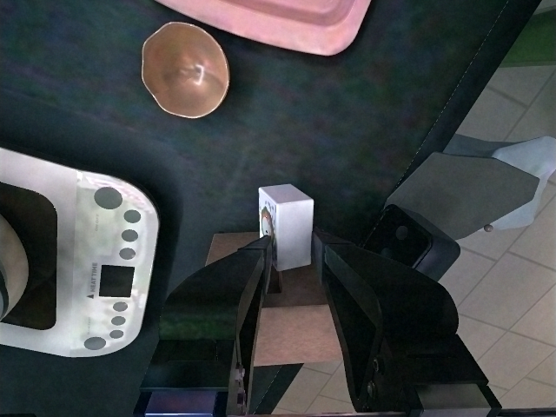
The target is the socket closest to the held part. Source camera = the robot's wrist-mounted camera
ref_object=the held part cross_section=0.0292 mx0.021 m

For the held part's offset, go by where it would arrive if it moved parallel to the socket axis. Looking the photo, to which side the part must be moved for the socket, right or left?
Left

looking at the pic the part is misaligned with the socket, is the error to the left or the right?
to the right

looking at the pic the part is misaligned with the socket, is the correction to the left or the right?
to the left

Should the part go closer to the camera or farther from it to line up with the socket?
Closer

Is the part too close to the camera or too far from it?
Too far

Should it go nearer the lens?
Yes

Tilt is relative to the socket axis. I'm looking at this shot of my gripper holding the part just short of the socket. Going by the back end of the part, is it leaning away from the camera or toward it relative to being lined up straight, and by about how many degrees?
Away from the camera, 3°

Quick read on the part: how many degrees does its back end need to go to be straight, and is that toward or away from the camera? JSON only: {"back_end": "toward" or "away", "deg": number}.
{"back_end": "toward", "deg": 3}

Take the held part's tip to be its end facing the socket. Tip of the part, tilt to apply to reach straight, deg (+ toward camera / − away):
-3°

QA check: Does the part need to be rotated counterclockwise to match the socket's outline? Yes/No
No

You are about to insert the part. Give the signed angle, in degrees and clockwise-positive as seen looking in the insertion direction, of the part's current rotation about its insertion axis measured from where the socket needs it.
-17°

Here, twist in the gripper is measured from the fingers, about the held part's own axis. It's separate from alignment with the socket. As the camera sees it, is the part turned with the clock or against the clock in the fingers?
against
